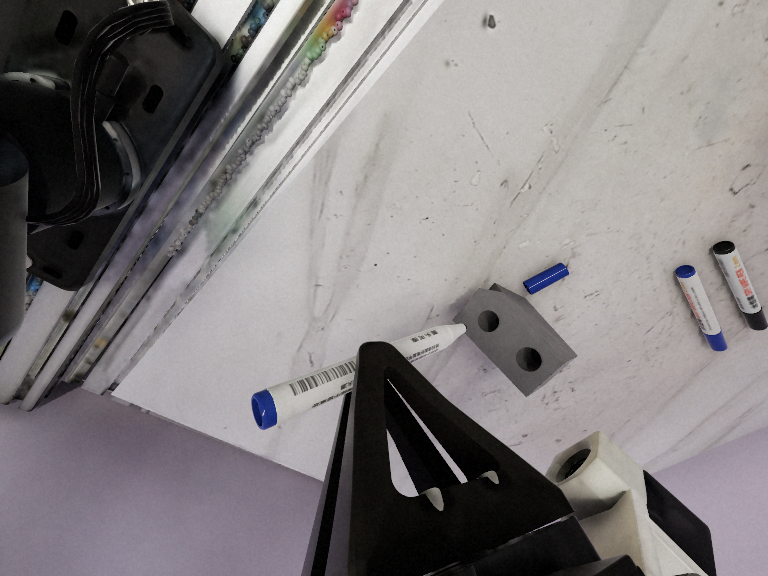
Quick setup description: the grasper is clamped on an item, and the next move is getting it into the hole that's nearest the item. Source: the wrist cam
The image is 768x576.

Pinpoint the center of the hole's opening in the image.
(488, 321)
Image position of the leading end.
(466, 326)
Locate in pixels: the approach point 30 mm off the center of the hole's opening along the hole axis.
(469, 321)
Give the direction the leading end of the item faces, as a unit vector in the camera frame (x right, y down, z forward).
[0.74, -0.14, 0.66]
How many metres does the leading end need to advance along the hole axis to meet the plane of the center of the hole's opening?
0.031 m
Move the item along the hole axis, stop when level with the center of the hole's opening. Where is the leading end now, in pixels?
(486, 325)
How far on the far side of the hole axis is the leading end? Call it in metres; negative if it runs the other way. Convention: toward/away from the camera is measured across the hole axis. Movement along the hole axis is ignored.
0.001
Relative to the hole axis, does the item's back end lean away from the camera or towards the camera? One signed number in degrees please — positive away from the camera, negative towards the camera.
7.5
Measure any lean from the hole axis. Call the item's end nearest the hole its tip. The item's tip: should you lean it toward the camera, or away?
away
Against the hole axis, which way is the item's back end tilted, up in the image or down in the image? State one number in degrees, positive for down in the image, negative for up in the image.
11.6
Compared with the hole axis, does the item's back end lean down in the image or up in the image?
Down
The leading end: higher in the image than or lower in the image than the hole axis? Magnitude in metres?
0.003 m lower
